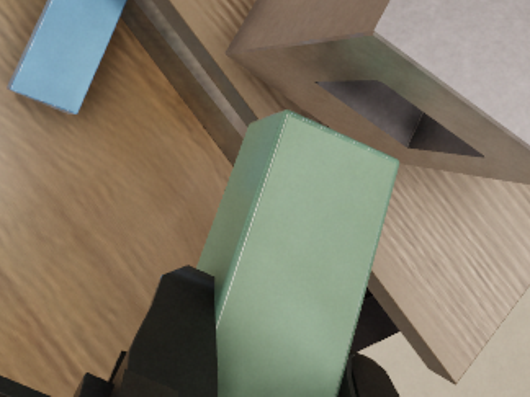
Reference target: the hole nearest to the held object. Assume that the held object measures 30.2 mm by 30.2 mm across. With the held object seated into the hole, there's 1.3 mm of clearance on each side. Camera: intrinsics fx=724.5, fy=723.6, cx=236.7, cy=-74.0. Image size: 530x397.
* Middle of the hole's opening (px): [394, 117]
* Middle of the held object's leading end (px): [321, 139]
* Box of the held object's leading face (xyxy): [249, 106, 403, 166]
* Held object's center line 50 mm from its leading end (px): [251, 359]
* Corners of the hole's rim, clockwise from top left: [313, 81], [379, 79], [487, 158], [407, 148]
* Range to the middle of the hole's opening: 18.8 cm
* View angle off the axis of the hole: 75.2 degrees
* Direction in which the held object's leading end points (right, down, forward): [0.35, -0.83, 0.43]
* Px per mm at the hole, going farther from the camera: 1.1
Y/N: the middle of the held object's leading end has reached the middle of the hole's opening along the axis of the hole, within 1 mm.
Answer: No
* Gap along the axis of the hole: 13.1 mm
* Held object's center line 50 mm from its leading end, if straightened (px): [217, 340]
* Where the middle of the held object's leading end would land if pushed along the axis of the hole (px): [344, 93]
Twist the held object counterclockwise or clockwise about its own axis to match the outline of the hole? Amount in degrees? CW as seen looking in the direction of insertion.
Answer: Clockwise, 8.2 degrees
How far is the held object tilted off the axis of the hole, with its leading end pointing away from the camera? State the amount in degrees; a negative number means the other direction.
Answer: +1.3
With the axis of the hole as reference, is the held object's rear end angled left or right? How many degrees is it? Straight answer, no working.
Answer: Right, 9.5 degrees
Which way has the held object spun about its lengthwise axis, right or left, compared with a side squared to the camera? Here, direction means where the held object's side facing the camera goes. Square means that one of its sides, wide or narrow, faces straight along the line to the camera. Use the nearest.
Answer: Right
